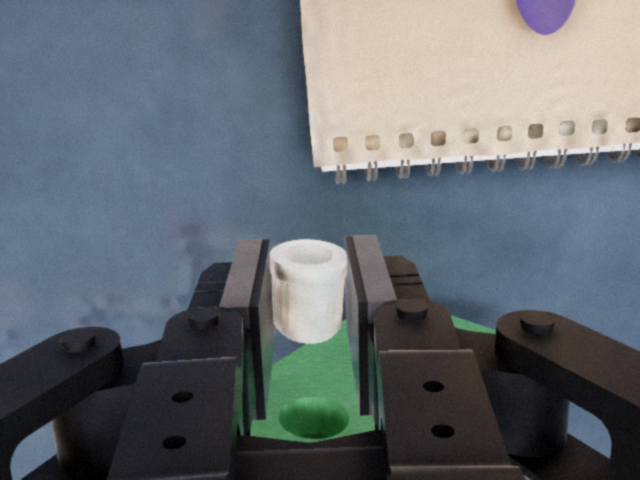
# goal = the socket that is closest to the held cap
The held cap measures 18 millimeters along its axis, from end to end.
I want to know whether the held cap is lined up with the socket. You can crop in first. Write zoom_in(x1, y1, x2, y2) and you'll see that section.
zoom_in(160, 160, 480, 480)
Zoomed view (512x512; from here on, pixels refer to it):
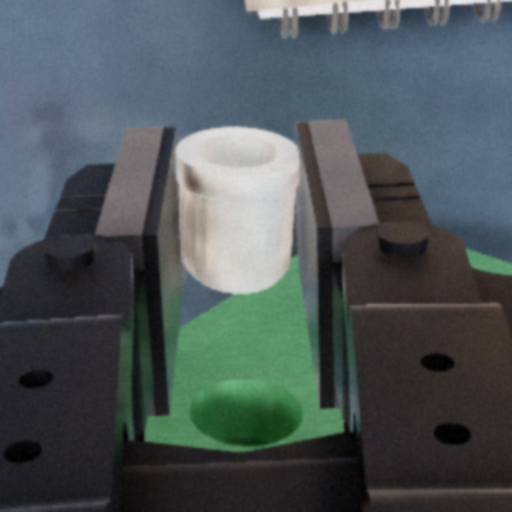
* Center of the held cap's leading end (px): x=236, y=272
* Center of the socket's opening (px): x=246, y=411
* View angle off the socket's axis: 55°
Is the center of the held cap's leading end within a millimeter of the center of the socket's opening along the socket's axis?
No
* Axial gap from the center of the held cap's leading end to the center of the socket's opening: 23.8 mm
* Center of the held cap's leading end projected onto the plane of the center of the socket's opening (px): x=234, y=421
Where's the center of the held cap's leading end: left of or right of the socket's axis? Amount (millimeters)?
1.7 mm left
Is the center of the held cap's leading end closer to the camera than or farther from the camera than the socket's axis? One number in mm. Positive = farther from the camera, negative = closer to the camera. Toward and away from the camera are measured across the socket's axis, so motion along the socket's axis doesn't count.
-2.4
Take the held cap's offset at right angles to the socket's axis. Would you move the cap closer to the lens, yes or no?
No
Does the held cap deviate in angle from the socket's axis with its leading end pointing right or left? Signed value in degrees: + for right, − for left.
-1
